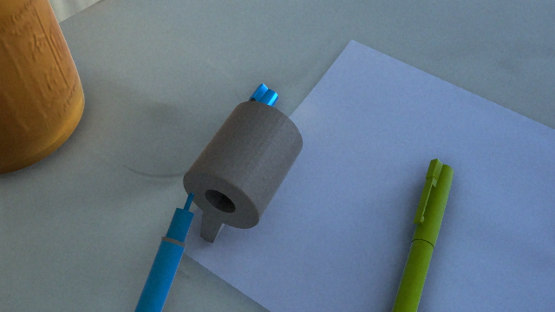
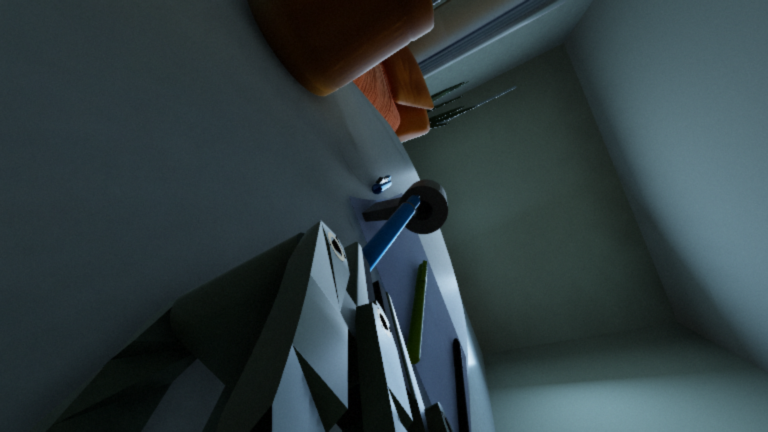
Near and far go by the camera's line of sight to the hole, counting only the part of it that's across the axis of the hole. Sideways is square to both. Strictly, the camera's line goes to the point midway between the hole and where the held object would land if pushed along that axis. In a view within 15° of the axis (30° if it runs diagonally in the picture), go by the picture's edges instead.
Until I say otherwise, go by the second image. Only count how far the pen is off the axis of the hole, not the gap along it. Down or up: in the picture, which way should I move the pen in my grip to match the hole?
down
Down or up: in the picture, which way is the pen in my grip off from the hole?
up
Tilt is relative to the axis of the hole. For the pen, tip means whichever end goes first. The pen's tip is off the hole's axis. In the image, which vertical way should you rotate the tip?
Down
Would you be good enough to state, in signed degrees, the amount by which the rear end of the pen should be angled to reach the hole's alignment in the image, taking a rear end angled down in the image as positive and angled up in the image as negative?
-15°
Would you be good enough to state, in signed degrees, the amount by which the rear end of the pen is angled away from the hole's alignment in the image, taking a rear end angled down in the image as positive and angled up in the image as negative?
+15°
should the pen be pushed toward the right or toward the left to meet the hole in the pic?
toward the right
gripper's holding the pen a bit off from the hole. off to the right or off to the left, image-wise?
to the left
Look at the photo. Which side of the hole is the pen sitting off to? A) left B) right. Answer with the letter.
A
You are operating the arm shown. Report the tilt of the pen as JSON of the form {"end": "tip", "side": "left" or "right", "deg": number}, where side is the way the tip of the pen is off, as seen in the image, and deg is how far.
{"end": "tip", "side": "right", "deg": 14}
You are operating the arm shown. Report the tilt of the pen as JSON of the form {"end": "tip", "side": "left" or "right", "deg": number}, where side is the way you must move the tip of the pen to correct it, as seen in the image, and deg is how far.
{"end": "tip", "side": "left", "deg": 14}
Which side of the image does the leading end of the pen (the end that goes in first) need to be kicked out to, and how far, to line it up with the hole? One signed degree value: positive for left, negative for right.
14°
